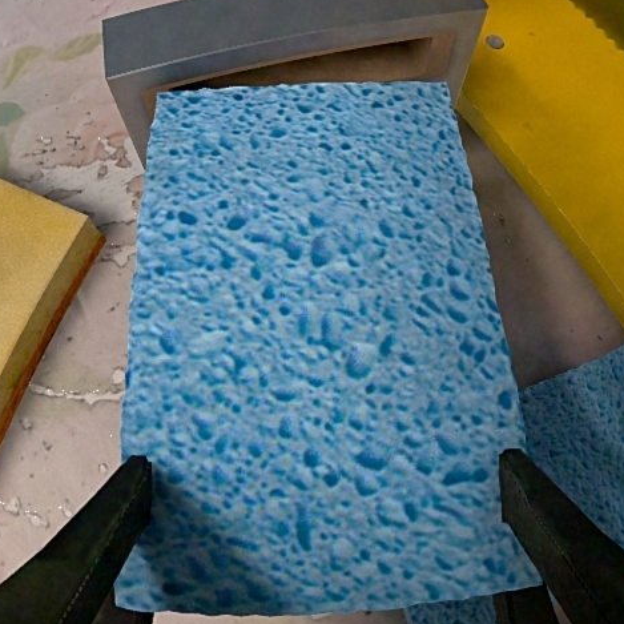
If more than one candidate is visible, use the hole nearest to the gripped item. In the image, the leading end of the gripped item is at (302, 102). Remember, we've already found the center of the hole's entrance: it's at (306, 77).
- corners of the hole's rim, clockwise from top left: (167, 87), (434, 36), (424, 74), (179, 125)
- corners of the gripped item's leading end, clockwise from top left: (156, 91), (446, 78), (436, 118), (168, 131)
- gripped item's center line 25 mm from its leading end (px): (307, 177)
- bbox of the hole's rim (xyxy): [167, 36, 434, 125]
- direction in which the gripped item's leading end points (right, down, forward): [-0.04, -0.87, 0.50]
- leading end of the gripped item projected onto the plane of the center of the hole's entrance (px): (291, 72)
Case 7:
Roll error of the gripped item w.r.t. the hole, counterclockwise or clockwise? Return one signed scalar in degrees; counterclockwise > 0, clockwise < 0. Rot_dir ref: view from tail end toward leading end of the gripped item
1
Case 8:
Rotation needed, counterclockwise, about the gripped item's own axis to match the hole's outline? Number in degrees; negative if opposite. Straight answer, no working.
-1
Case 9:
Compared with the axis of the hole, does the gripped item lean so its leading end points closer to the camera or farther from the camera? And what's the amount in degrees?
7° farther
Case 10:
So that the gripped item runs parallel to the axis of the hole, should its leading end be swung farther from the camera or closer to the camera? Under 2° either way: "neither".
closer
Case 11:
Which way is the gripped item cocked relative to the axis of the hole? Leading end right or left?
right
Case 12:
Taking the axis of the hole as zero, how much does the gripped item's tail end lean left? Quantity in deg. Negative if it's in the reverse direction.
12
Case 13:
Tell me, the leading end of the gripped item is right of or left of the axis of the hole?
left
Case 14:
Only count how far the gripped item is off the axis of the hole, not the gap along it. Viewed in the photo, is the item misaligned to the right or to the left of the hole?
Left
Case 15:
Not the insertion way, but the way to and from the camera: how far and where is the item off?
4.6 mm too close to the camera
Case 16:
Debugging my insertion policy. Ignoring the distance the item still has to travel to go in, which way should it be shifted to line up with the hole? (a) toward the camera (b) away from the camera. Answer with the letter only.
b
